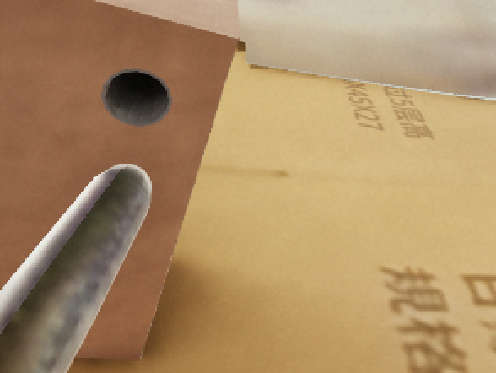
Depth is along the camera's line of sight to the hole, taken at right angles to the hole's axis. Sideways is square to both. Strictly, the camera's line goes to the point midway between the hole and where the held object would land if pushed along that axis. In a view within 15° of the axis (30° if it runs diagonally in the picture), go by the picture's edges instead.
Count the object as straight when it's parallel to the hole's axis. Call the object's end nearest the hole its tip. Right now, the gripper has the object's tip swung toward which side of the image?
Right
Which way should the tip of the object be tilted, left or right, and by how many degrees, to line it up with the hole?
Left, 13 degrees
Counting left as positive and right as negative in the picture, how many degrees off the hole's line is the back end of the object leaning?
13°
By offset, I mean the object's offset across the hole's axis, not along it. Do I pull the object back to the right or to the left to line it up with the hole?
left
